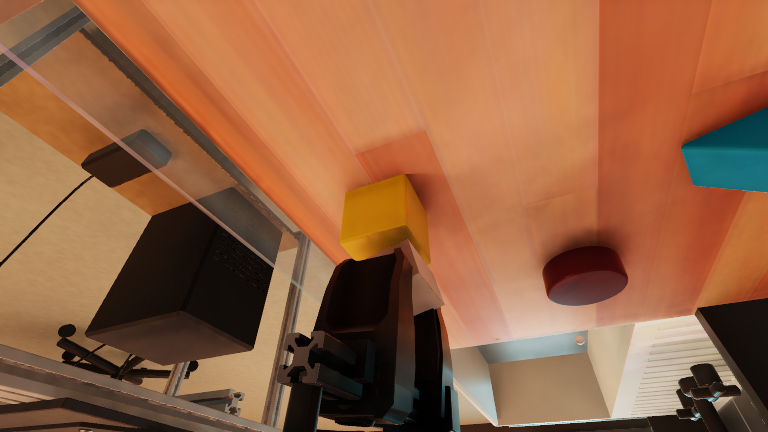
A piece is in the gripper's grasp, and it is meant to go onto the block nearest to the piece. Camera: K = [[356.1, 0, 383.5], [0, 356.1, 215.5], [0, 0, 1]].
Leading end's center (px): (387, 273)
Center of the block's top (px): (386, 254)
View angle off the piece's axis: 58°
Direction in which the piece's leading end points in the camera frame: [-0.22, -0.72, 0.66]

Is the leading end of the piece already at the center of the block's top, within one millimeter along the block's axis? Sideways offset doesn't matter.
No
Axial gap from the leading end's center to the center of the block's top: 10.7 mm
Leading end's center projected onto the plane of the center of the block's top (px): (388, 250)

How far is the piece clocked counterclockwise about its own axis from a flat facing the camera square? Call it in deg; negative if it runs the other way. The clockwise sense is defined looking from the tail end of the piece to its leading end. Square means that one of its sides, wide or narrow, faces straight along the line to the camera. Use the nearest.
16

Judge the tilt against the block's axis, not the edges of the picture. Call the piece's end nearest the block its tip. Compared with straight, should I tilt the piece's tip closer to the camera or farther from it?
Closer to the camera.

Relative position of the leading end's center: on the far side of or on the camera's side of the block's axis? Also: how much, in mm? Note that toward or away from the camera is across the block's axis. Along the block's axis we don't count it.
3.1 mm to the camera's side

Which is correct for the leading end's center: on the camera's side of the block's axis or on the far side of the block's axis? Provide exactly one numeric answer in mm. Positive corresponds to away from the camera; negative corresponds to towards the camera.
-3.1

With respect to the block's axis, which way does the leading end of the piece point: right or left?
Left
